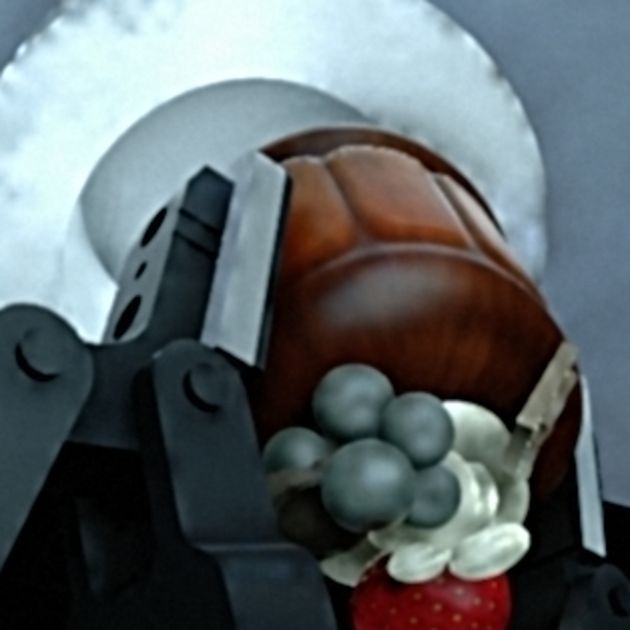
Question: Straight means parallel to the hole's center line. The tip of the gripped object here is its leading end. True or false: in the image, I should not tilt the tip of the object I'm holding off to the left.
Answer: True

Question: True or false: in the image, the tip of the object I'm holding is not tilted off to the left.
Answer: False

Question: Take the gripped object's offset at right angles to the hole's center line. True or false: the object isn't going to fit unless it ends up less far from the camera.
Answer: True

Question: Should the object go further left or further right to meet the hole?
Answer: left

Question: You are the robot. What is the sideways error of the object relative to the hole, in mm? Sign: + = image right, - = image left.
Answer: +12.1 mm

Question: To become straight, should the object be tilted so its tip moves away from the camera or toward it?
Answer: It should be tilted so its tip moves toward the camera.

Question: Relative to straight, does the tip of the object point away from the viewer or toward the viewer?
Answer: away
